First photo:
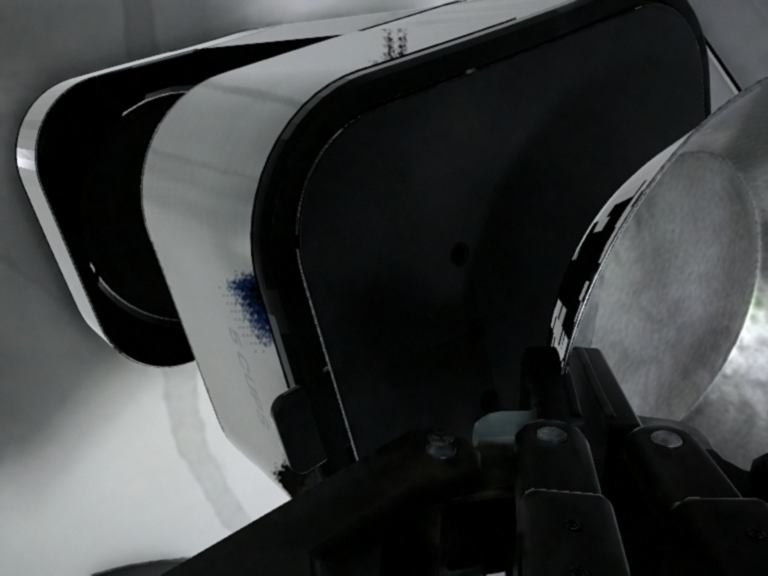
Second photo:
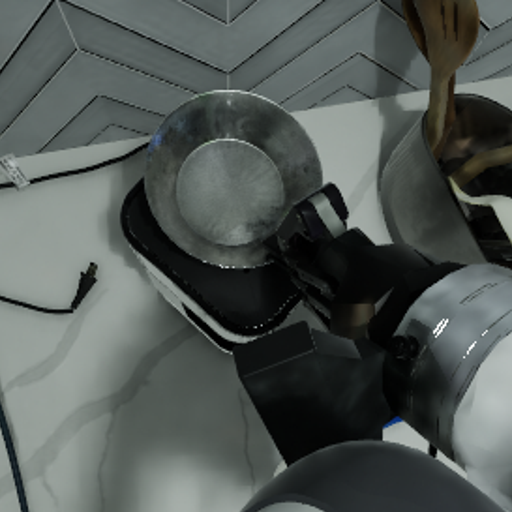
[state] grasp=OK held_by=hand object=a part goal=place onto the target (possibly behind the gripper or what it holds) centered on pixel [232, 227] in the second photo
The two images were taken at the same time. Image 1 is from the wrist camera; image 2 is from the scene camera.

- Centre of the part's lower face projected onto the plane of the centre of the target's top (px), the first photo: (595, 291)
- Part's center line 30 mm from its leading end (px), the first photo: (759, 345)
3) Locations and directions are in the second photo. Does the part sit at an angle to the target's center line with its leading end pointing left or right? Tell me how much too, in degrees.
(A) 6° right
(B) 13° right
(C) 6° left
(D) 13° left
C
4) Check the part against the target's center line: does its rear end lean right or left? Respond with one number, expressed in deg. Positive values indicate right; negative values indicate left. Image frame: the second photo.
6
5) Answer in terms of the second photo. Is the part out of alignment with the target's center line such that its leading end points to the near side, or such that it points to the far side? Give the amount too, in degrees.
Near side, 1°
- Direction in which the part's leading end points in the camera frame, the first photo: [-0.57, -0.30, 0.76]
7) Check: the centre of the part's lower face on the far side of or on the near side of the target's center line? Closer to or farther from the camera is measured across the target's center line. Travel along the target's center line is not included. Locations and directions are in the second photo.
Far side
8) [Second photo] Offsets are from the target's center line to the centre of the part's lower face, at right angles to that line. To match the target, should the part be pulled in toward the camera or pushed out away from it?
Pulled in
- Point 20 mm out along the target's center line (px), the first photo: (614, 284)
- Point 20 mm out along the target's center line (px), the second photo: (233, 219)
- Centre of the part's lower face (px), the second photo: (229, 193)
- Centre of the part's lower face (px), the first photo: (656, 306)
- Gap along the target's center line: 20.8 mm
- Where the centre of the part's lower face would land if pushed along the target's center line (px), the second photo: (229, 202)
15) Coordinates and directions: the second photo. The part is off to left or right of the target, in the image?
Left
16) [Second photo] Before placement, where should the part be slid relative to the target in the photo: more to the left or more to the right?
It should be slid more to the right.
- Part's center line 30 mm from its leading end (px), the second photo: (234, 177)
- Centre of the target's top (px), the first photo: (554, 270)
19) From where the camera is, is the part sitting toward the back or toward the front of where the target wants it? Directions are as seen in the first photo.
back
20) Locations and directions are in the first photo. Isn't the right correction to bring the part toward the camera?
Yes
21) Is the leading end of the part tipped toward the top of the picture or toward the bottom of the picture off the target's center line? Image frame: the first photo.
Up
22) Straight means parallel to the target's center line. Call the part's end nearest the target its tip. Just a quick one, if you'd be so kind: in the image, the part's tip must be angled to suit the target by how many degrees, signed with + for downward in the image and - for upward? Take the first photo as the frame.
+6°
